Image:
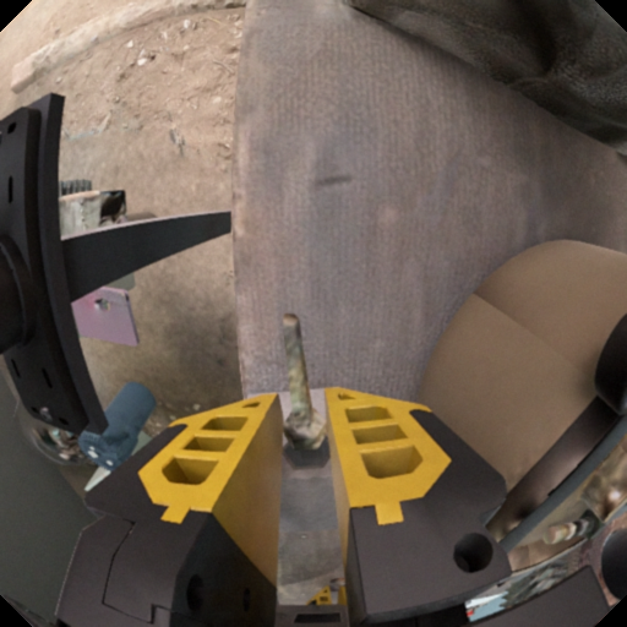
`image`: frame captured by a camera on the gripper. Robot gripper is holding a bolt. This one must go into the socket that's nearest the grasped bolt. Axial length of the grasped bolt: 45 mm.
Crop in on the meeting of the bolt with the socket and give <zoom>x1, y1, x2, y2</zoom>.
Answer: <zoom>170, 240, 460, 530</zoom>
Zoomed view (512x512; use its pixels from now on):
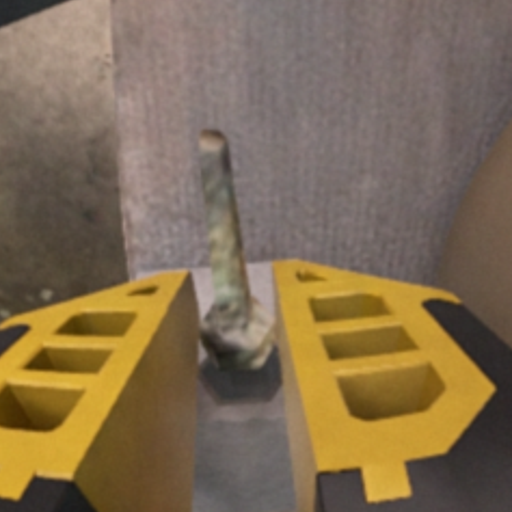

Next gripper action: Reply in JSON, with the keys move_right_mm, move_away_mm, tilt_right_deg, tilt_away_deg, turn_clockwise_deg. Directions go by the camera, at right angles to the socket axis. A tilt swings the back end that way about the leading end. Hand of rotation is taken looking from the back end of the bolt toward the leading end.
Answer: {"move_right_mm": -0.1, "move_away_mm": 7.1, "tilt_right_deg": 1, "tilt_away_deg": 6, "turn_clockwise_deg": 0}
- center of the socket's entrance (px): [243, 369]
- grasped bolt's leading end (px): [239, 342]
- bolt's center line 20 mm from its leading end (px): [224, 270]
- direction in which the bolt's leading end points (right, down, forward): [0.11, 0.88, 0.47]
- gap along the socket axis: 15.8 mm
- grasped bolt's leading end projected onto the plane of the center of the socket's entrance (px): [248, 392]
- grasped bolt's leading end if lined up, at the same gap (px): [234, 319]
